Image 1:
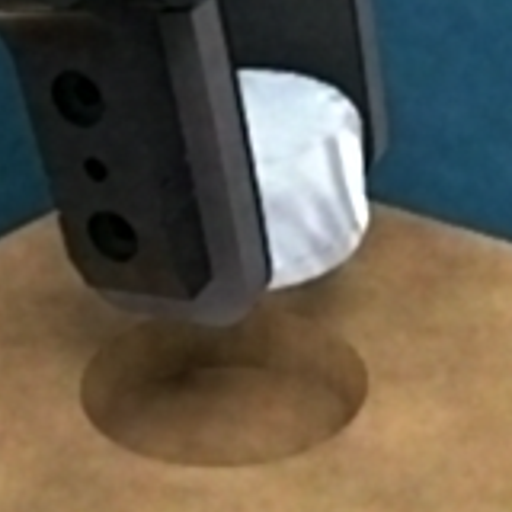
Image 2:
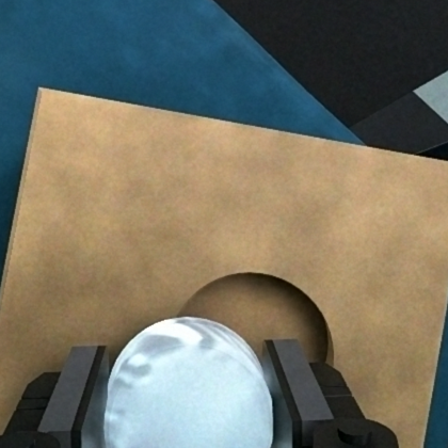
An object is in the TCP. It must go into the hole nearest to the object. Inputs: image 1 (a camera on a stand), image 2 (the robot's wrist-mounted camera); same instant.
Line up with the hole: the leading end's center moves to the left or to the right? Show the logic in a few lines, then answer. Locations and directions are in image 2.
Leading end at [187, 395], hole at [250, 356]
Gap along the axis ≈ 14.8 mm
Pushed straight in, it lands at [191, 371]
Its miss has a component of 57.5 px to the left
Scale that way ≈ 4.46 px/mm
Offset = 57.5 / 4.46 = 12.9 mm
Answer: right
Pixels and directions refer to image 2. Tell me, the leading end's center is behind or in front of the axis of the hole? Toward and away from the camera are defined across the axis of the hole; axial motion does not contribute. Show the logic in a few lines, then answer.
Image 2: leading end at [187, 395], hole at [250, 356]
Image 1: leading end at [243, 228], hole at [222, 378]
Let g be the gap along the axis, d the offset away from image 2's camera, and s the offset to the right in image 2
s ≈ -12.9 mm
In image 2 it looks 6.8 mm out along the axis: 0.29 g + 0.95 d + 0.12 s = 6.8
In image 1 it looks 19.5 mm out along the axis: 0.84 g + 0.31 d - 0.45 s = 19.5
Solving: g = 14.7 mm, d = 4.3 mm
Answer: behind
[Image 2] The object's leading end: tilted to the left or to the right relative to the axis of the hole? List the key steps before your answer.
Leading end at [187, 395]
10 mm back along its center line: [187, 414]
If it were straight, that would be at [183, 414]
The difference has a component of 3.3 px to the right
At about 5.26 px/mm, that's 3.3 / 5.26 = 0.6 mm
Its rear end leans asin(0.6 / 10) = 3° that way, so its leading end points to the left
Answer: left
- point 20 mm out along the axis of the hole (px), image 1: [216, 237]
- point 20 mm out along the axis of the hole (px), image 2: [252, 387]
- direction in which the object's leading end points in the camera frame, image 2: [-0.06, 0.04, 1.00]
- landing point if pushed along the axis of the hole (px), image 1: [247, 325]
